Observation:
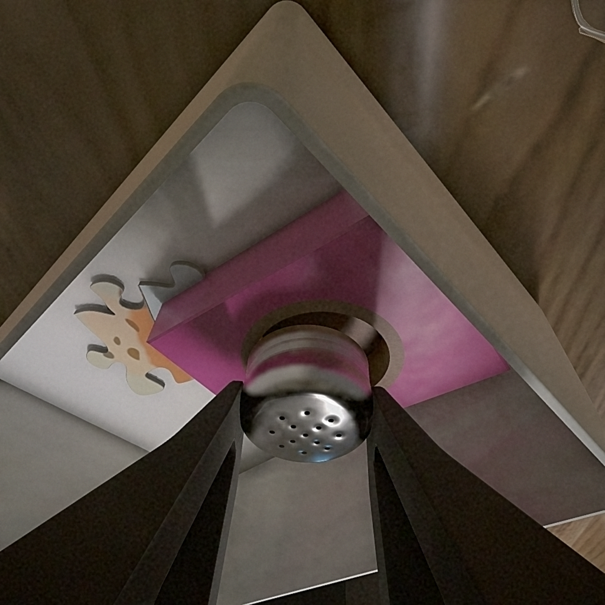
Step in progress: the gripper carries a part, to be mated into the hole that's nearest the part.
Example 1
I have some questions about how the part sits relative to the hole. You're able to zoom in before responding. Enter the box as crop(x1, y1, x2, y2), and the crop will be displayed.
crop(160, 240, 420, 500)
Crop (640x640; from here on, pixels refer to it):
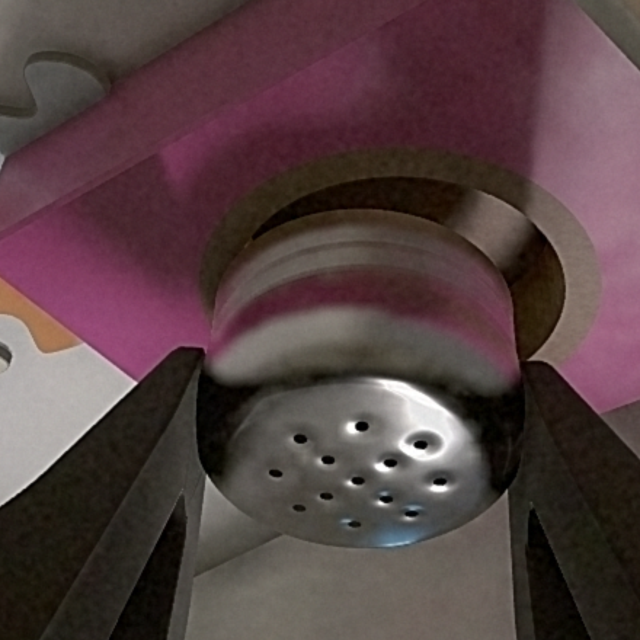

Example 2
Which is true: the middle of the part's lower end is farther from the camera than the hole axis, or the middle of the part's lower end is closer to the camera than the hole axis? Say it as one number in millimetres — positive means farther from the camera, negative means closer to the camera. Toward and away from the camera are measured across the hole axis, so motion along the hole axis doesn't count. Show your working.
Leading end at (363,318), hole at (398,298)
Gap along the axis ≈ 1.5 mm
Pushed straight in, it lands at (363,308)
Its miss has a component of 10.7 px farther from the camera
Scale that way ≈ 5.9 px/mm
Offset = 10.7 / 5.9 = 1.8 mm
Answer: 1.8

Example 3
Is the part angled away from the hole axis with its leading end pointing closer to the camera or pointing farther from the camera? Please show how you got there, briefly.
Leading end at (363,318)
20 mm back along its center line: (358,470)
If it were straight, that would be at (357,474)
The difference has a component of 4.5 px closer to the camera
At about 5.74 px/mm, that's 4.5 / 5.74 = 0.8 mm
Its rear end leans asin(0.8 / 20) = 2° that way, so its leading end points farther from the camera
Answer: Farther
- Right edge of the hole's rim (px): (564,303)
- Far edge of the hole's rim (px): (394,399)
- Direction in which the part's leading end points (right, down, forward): [0.03, -0.62, 0.78]
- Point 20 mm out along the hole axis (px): (397,452)
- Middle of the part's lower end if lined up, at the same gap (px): (398,309)
